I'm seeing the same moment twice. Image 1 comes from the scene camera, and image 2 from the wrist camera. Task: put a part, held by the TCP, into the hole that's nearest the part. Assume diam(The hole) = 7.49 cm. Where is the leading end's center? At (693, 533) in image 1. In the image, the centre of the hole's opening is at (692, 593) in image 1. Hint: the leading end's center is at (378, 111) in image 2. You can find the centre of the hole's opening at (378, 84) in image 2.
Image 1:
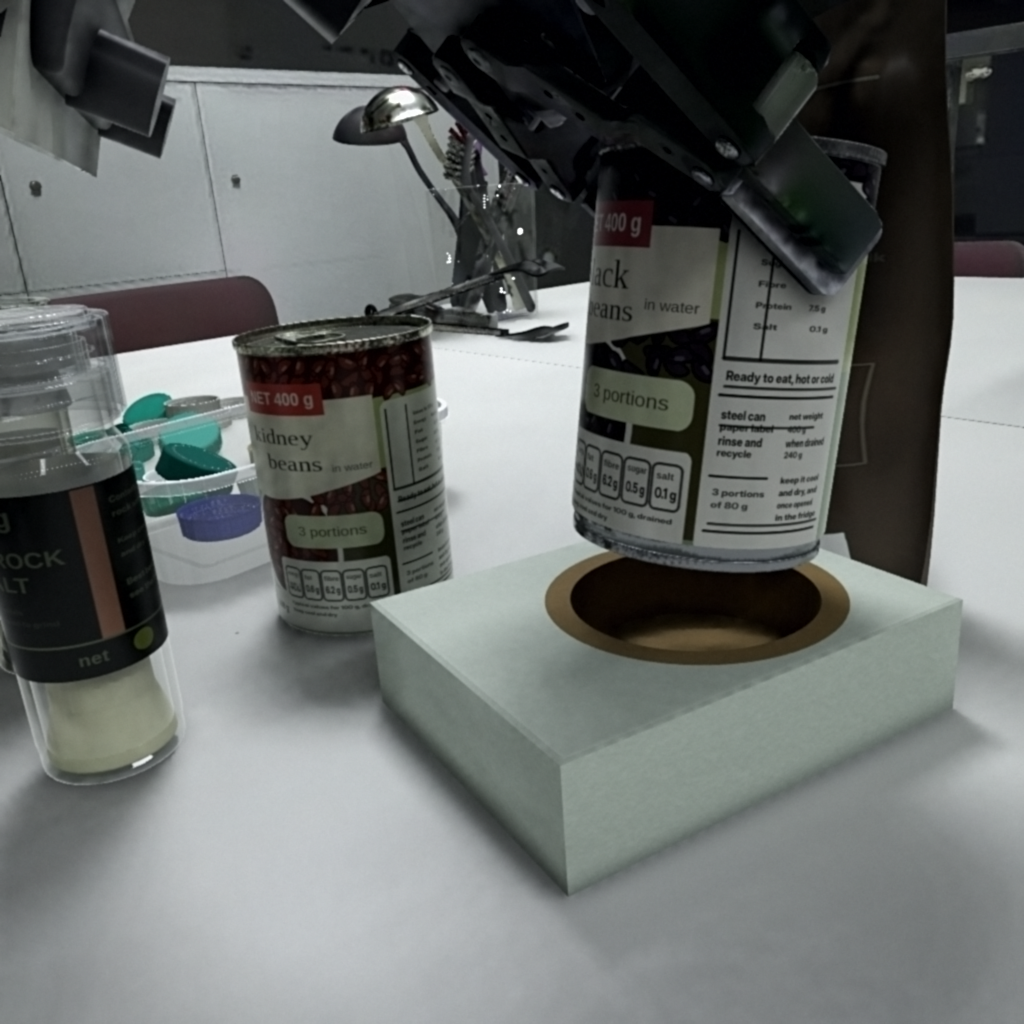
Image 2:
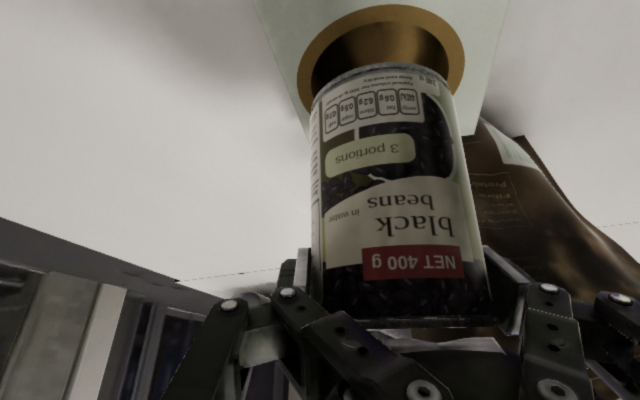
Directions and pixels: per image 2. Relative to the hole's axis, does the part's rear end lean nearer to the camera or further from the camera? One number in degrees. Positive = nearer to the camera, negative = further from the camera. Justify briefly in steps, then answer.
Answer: If it were straight, the part would be seen about 47° from end-on
It's seen about 56° from end-on
Its rear end leans 56 - 47 = 9° further from the camera, so its leading end points nearer to the camera
So: -9
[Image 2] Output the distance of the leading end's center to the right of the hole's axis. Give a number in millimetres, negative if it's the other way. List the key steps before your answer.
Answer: Leading end at (378, 111), hole at (378, 84)
Gap along the axis ≈ 20.1 mm
Pushed straight in, it lands at (375, 84)
Its miss has a component of 2.0 px to the left
Scale that way ≈ 1.83 px/mm
Offset = 2.0 / 1.83 = 1.1 mm
So: -1.1
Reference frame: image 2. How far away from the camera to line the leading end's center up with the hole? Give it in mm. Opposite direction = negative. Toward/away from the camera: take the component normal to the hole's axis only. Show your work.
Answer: Image 2: leading end at (378, 111), hole at (378, 84)
Image 1: leading end at (693, 533), hole at (692, 593)
Let g be the gap along the axis, d the offset away from image 2's camera, and s the offset to the right in image 2
s ≈ -1.1 mm
In image 2 it looks 13.3 mm out along the axis: 0.68 g + 0.73 d = 13.3
In image 1 it looks 0.2 mm across the axis (right is positive): 0.75 d - 0.66 s = 0.2
Solving: g = 20.3 mm, d = -0.7 mm
So: 0.7
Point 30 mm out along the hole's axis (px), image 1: (692, 500)
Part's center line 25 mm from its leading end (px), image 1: (702, 450)
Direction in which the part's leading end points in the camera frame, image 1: [-0.06, 0.96, 0.26]
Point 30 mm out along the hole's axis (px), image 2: (382, 126)
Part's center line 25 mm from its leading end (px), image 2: (382, 153)
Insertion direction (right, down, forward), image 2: [0.00, -0.88, 0.48]
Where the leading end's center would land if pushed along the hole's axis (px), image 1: (693, 595)
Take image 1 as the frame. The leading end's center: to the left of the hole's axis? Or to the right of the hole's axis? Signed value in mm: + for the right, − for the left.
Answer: 0.2
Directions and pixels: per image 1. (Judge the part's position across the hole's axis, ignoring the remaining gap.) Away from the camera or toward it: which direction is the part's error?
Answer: Toward the camera.
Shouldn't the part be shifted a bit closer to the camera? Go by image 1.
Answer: No
